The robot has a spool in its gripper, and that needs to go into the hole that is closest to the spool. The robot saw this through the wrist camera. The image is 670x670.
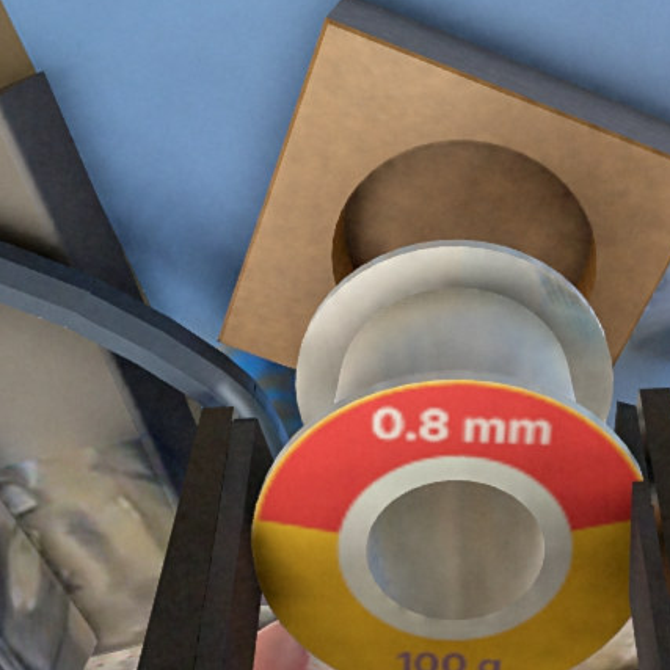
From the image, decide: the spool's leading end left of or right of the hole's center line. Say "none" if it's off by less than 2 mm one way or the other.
none

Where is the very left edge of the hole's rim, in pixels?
[331, 249]

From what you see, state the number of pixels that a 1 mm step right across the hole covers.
5.2

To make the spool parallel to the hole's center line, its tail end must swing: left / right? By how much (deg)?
4° left

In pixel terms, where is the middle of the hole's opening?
[463, 265]

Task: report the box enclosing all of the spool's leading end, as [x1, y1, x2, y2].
[298, 240, 611, 506]

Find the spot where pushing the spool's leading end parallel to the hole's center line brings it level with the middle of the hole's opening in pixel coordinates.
[466, 281]

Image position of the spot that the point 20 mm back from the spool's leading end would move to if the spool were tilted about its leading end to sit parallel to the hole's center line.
[446, 462]

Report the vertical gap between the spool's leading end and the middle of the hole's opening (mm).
34.0

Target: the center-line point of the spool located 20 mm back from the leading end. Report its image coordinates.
[455, 460]

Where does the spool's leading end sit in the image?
[455, 381]

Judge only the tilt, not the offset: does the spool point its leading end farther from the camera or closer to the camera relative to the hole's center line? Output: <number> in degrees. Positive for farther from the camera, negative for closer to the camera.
1

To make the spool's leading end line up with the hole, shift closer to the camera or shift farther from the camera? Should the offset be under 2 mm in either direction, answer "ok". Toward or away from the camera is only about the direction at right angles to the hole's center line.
closer

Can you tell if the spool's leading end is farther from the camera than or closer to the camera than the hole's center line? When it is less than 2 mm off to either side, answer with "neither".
farther

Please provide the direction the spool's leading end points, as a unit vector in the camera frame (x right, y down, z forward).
[-0.02, -0.38, 0.92]
